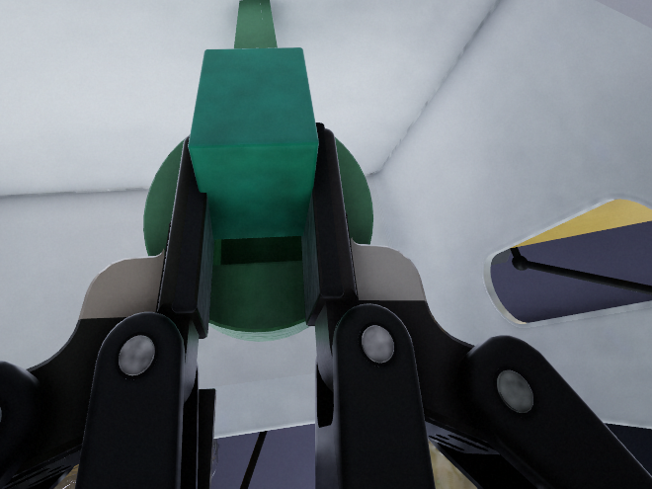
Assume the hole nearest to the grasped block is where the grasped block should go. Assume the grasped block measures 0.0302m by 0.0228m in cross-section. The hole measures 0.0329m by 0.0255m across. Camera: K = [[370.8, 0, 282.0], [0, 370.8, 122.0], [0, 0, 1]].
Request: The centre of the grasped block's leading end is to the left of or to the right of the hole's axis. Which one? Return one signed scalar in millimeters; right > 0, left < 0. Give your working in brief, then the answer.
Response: Leading end at (259, 185), hole at (259, 201)
Gap along the axis ≈ 9.1 mm
Pushed straight in, it lands at (260, 199)
Its miss has a component of 0.9 px right
Scale that way ≈ 3.56 px/mm
Offset = 0.9 / 3.56 = 0.3 mm
=> 0.3
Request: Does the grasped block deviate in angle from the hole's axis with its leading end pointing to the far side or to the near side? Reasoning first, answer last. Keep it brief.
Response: If it were straight, the grasped block would be seen about 24° from end-on
It's seen about 36° from end-on
Its tail end leans 36 - 24 = 12° to the far side, so its leading end points to the near side
=> near side
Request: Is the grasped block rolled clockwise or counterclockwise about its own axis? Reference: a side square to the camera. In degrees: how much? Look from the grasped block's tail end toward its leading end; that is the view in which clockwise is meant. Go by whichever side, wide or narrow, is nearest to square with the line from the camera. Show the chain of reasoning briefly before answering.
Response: Across its leading end, its midline runs from (215, 187) to (302, 184)
Square to the camera, that would run from (215, 188) to (302, 182)
So it's rolled about 2° clockwise
=> 2° clockwise
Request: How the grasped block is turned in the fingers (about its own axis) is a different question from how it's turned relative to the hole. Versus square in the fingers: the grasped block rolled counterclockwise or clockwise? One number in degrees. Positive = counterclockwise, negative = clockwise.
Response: 1
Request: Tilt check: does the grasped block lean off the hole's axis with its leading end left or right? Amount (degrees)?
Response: 1° left
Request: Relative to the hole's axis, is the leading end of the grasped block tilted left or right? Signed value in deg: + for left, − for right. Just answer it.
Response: 1
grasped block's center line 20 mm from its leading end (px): (256, 132)
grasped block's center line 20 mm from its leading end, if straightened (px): (255, 147)
